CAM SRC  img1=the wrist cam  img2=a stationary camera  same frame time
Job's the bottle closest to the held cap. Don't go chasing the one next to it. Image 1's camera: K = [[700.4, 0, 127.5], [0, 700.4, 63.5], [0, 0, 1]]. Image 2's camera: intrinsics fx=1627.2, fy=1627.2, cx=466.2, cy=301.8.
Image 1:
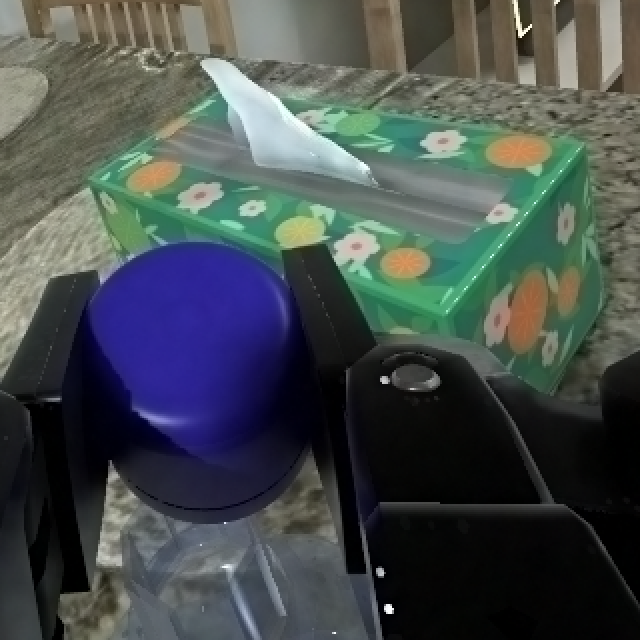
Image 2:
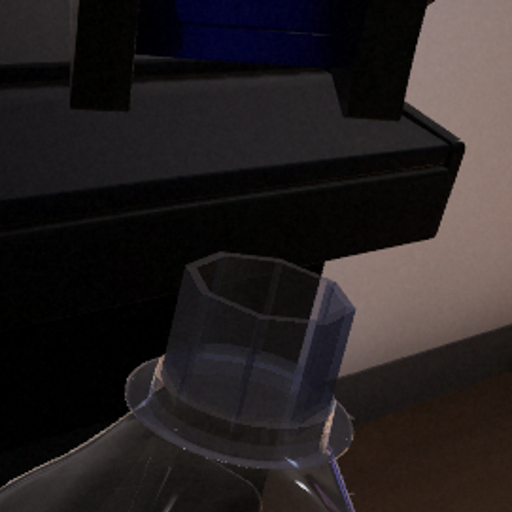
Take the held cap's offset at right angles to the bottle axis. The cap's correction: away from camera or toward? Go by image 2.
Toward the camera.
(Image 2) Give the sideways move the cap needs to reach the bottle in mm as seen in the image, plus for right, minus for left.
+11.8 mm
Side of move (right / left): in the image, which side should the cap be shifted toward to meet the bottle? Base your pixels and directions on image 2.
Right
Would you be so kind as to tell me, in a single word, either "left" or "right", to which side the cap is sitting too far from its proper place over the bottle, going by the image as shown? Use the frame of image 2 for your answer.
left
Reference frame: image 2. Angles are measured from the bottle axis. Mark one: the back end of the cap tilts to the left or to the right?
left
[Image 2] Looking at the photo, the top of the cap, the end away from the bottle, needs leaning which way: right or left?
right
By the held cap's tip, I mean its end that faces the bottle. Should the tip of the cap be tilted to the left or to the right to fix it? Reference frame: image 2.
The tip should be tilted to the left.
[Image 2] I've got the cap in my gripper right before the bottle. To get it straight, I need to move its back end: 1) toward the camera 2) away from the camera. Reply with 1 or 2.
1
